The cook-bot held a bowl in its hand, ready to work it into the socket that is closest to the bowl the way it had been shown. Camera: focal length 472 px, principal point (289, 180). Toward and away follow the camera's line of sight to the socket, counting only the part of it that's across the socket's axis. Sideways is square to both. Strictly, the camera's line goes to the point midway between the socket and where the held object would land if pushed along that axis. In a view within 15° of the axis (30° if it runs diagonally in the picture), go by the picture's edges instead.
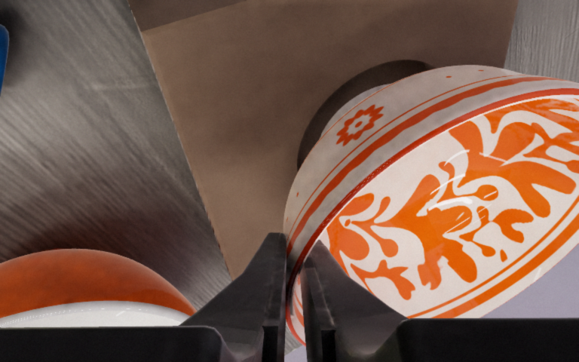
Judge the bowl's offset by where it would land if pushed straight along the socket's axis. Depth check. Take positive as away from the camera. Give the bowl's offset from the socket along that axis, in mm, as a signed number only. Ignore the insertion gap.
-7
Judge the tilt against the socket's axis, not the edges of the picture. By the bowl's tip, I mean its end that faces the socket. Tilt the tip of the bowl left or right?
Left
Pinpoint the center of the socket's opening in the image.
(377, 141)
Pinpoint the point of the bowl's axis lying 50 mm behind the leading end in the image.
(445, 231)
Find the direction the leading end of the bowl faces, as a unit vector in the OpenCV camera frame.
[-0.33, -0.65, 0.68]
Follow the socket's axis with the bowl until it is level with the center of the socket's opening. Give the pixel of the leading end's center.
(370, 133)
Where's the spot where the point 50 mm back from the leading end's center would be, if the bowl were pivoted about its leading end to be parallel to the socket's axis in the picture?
(454, 225)
